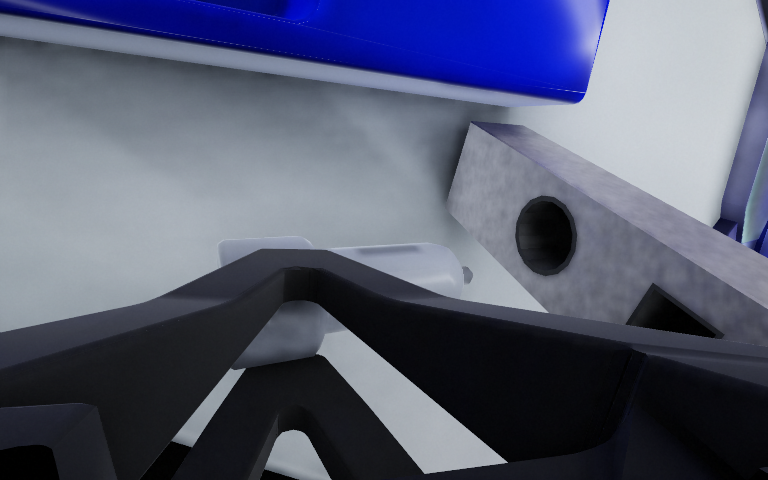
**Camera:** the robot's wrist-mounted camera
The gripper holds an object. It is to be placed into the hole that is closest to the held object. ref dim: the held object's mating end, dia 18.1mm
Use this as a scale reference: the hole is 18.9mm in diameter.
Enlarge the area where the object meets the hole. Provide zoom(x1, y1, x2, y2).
zoom(430, 140, 670, 380)
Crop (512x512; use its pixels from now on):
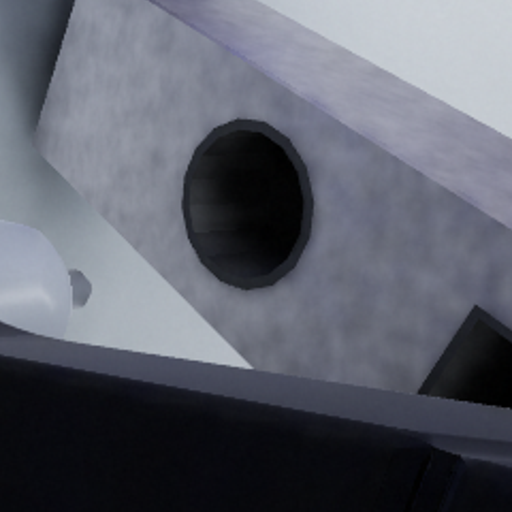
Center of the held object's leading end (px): (87, 287)
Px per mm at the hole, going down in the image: 7.8
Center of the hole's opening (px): (242, 204)
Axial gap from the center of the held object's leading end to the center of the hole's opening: 22 mm

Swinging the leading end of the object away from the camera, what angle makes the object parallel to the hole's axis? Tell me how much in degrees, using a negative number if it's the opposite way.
0
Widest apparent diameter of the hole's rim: 150 px
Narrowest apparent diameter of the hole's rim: 114 px
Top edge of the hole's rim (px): (234, 130)
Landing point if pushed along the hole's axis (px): (224, 274)
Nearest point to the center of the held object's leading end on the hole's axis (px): (102, 212)
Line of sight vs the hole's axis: 45°

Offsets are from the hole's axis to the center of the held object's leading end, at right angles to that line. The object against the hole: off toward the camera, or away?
away

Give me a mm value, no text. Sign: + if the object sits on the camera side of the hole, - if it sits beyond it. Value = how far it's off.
-4
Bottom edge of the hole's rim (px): (249, 279)
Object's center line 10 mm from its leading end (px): (17, 295)
